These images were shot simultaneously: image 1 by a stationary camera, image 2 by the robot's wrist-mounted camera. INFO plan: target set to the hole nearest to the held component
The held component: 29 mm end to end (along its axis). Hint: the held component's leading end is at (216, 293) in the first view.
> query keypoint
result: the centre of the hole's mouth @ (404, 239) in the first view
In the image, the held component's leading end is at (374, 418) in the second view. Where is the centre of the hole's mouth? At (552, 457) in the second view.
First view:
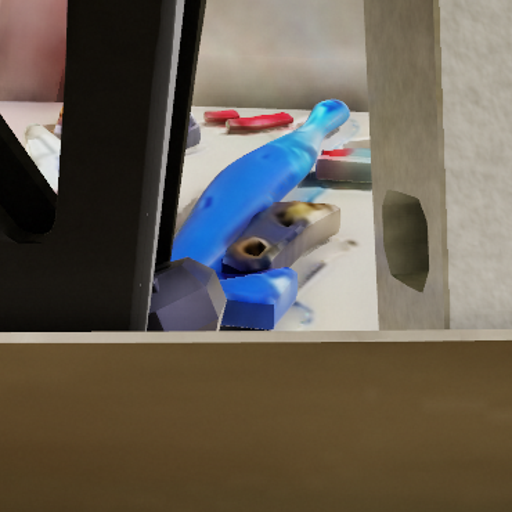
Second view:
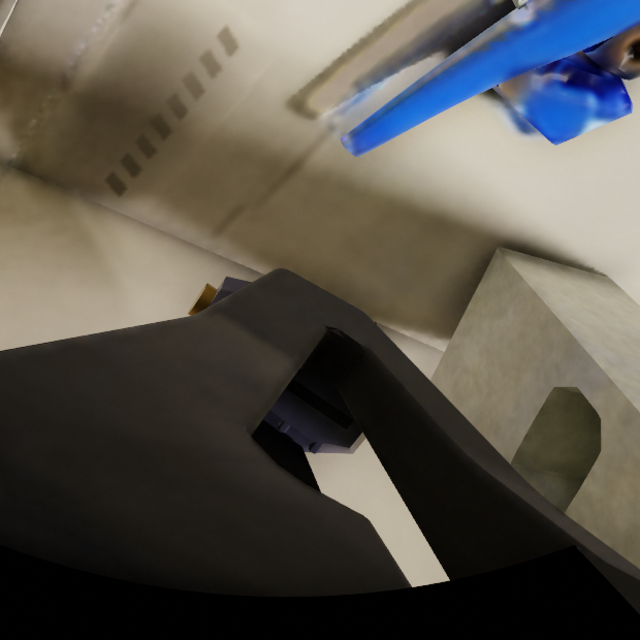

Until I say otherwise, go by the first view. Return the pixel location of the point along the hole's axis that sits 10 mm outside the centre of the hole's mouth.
(328, 245)
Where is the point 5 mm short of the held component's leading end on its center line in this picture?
(177, 307)
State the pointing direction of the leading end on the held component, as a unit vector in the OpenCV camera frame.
[0.94, -0.35, 0.01]
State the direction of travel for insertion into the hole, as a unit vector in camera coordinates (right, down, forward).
[0.95, -0.09, 0.28]
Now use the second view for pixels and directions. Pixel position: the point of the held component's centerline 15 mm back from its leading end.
(281, 355)
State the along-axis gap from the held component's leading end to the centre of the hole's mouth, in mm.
24.5 mm
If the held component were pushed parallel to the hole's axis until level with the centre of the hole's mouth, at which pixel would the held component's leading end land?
(528, 450)
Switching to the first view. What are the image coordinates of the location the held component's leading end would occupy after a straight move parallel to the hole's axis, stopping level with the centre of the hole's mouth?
(412, 274)
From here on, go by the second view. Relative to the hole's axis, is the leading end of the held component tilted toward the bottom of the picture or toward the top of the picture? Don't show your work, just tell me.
down
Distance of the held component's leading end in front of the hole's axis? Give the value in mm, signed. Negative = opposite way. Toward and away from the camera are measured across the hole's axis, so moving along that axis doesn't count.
-5.1
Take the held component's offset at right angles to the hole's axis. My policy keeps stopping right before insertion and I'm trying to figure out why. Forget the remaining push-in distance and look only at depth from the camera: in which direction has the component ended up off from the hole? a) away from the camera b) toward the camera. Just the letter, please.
a
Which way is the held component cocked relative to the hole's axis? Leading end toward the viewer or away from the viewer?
toward
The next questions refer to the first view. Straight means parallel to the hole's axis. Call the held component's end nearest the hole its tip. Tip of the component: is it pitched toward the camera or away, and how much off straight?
Toward, 16°
